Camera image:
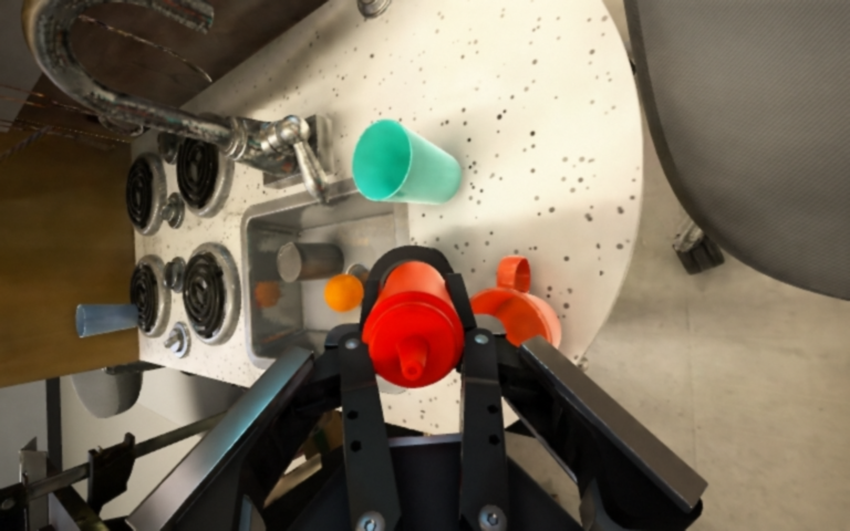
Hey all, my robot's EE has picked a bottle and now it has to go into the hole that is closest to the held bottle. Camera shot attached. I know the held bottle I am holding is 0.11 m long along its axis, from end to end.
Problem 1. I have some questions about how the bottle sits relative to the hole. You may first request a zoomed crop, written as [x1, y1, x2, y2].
[310, 230, 490, 410]
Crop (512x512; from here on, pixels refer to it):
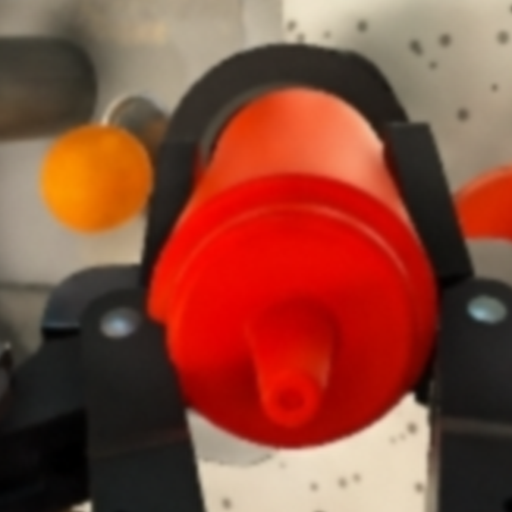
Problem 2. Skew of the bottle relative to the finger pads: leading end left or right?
Left
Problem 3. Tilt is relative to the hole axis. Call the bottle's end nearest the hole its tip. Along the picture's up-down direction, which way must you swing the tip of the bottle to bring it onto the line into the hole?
Downward
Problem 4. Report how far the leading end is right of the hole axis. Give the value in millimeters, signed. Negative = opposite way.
0.9
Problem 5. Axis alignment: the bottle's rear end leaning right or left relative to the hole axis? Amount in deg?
0°
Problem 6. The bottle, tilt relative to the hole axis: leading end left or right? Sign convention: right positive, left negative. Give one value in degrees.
0
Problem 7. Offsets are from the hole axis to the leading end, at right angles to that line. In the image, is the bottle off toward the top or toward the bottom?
Top
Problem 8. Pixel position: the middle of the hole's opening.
(290, 174)
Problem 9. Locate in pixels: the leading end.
(298, 171)
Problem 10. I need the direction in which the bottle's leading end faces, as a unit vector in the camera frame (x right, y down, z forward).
[-0.09, -0.15, 0.98]
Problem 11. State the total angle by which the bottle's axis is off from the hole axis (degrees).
7
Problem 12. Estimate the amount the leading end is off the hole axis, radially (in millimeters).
2.5
